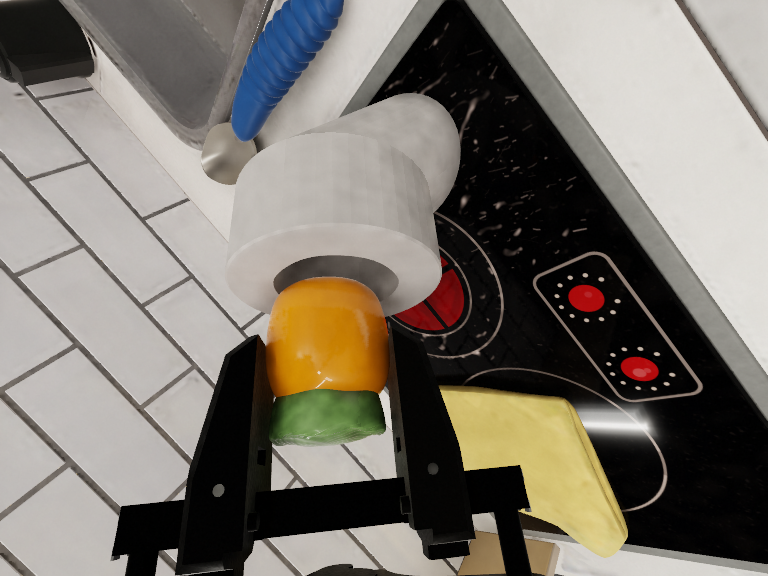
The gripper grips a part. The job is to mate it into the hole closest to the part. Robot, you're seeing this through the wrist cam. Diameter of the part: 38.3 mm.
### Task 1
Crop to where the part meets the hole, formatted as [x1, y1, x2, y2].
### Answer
[170, 210, 460, 500]
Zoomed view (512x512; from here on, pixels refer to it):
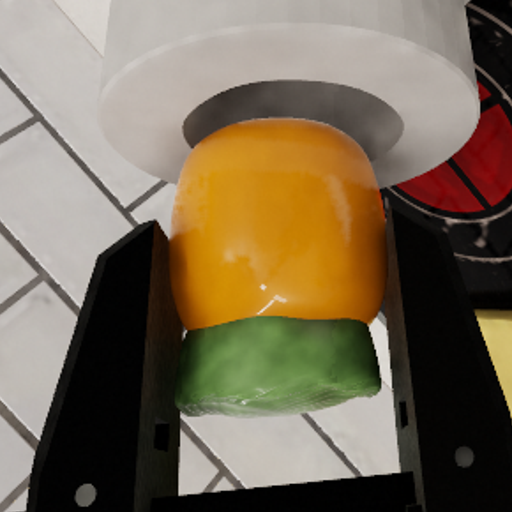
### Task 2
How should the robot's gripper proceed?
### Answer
Move the part 3 mm right and 4 mm to the near side. Then guide it straight in.
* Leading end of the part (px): (280, 146)
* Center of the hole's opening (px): (295, 135)
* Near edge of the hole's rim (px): (295, 78)
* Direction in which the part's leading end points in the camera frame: [-0.06, -0.91, 0.41]
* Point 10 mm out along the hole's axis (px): (296, 184)
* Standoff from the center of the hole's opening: 0 mm
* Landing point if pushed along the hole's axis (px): (280, 144)
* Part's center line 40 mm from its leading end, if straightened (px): (282, 363)
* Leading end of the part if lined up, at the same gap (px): (295, 137)
